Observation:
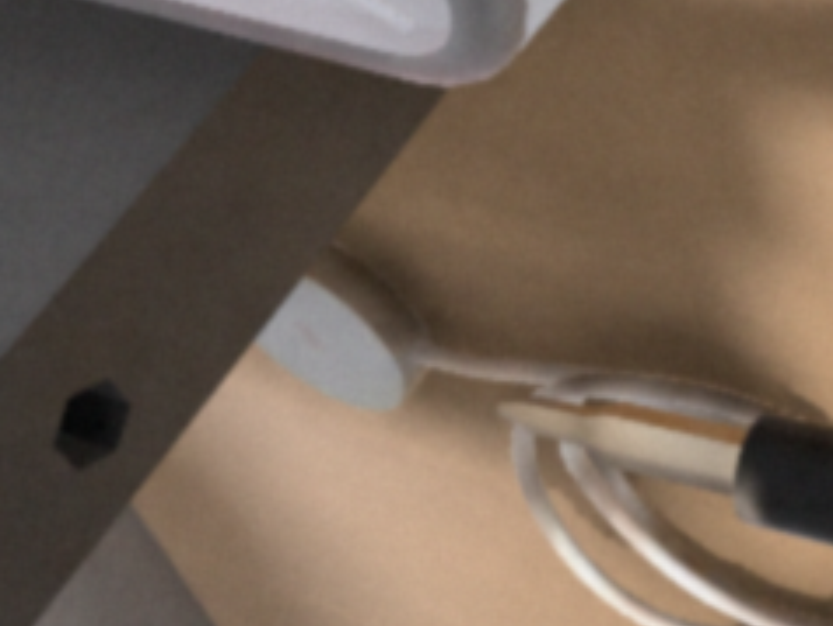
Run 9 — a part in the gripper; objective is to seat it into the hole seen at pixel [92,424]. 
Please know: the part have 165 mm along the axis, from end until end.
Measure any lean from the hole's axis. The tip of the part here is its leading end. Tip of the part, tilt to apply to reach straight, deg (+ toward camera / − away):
-6.4°
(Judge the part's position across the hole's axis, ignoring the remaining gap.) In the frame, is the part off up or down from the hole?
up
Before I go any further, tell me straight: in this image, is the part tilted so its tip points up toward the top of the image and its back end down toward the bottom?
No
